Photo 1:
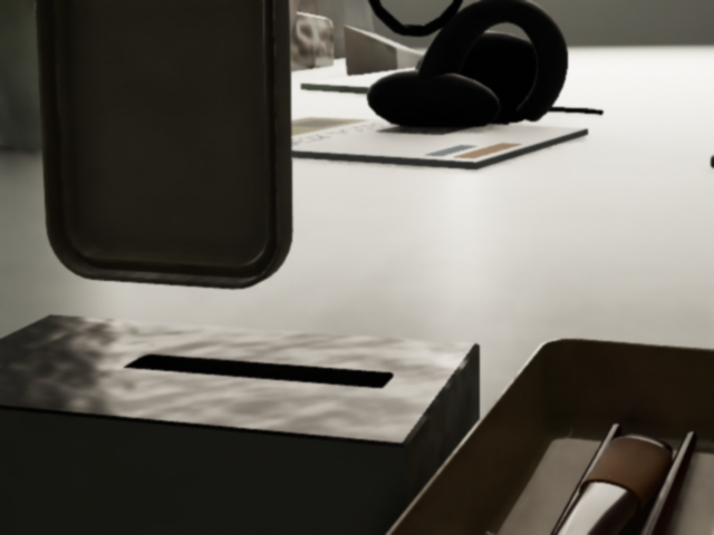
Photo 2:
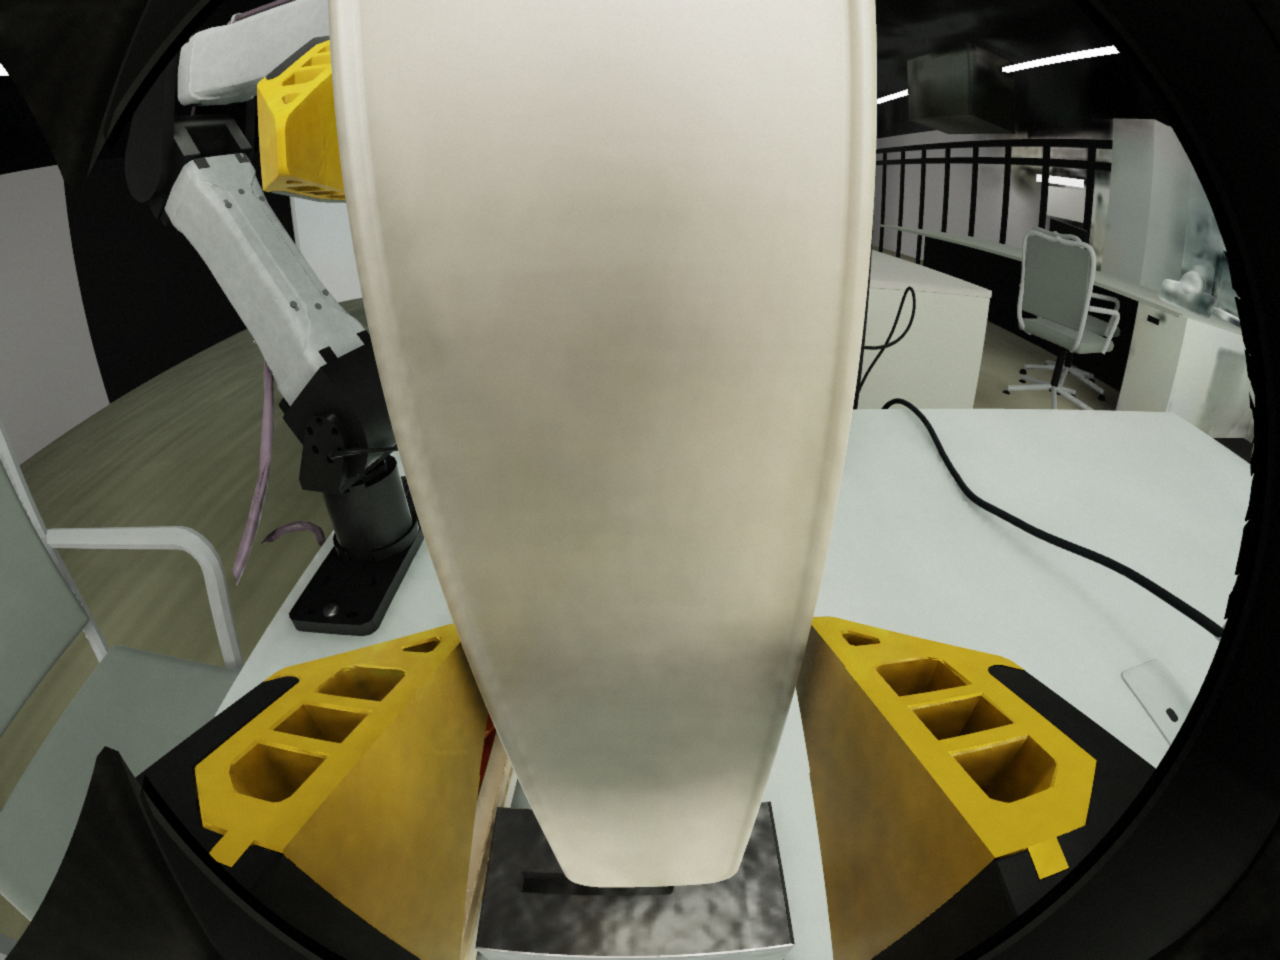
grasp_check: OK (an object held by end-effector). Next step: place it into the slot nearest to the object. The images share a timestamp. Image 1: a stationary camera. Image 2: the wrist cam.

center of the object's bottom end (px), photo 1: (170, 282)
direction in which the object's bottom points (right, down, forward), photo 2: [0.04, 0.84, 0.54]
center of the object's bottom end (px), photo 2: (651, 877)
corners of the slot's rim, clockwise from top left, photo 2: (518, 867), (673, 869), (674, 894), (515, 891)
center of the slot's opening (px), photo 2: (594, 883)
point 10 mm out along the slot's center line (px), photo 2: (591, 874)

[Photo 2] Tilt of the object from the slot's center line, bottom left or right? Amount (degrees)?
right, 1°

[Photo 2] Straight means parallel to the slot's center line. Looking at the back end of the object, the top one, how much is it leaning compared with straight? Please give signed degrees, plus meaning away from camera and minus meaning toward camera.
-3°

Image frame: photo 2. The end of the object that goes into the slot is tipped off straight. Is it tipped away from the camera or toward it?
away
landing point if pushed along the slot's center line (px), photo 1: (175, 357)
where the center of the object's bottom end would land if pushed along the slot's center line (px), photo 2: (652, 892)
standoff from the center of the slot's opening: 16.6 mm
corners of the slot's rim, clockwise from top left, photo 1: (122, 367), (144, 353), (396, 372), (382, 388)
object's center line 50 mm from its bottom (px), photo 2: (647, 824)

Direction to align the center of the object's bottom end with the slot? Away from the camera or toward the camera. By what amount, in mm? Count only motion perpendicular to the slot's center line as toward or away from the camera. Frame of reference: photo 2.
away, 7.7 mm

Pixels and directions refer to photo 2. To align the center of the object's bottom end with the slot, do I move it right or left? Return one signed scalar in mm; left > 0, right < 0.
19.8

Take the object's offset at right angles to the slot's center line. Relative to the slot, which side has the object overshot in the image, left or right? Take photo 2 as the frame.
Right
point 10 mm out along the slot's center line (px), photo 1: (255, 323)
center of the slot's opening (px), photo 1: (257, 370)

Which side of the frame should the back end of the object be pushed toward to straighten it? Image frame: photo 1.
Left

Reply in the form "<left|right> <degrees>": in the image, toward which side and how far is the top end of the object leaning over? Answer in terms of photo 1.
right 2

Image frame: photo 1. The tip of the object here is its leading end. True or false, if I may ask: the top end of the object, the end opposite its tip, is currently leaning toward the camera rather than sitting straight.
False

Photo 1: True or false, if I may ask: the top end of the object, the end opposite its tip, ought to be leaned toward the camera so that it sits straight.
True
